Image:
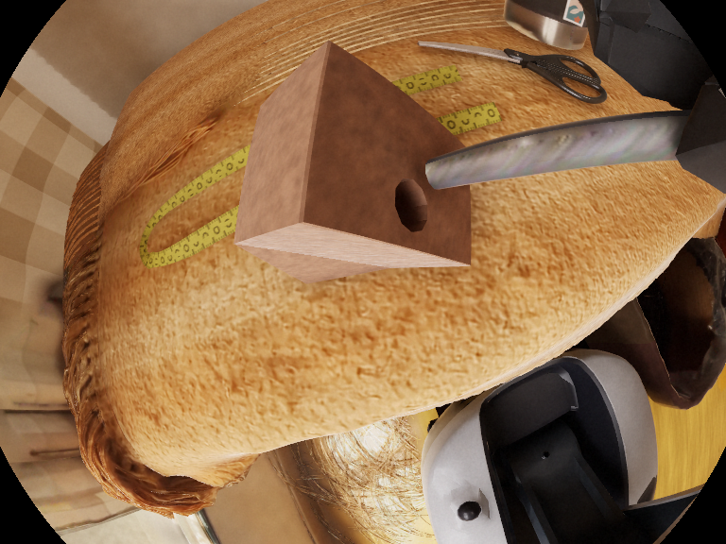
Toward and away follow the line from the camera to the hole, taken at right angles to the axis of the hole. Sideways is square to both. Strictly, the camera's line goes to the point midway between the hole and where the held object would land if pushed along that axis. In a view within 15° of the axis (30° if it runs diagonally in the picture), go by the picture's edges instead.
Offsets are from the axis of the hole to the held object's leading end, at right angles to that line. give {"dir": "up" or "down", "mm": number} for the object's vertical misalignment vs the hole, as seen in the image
{"dir": "up", "mm": 7.6}
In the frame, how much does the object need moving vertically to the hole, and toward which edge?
7.6 mm, toward the bottom edge
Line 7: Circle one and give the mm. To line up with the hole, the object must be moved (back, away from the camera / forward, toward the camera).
Forward, toward the camera, 9.5 mm
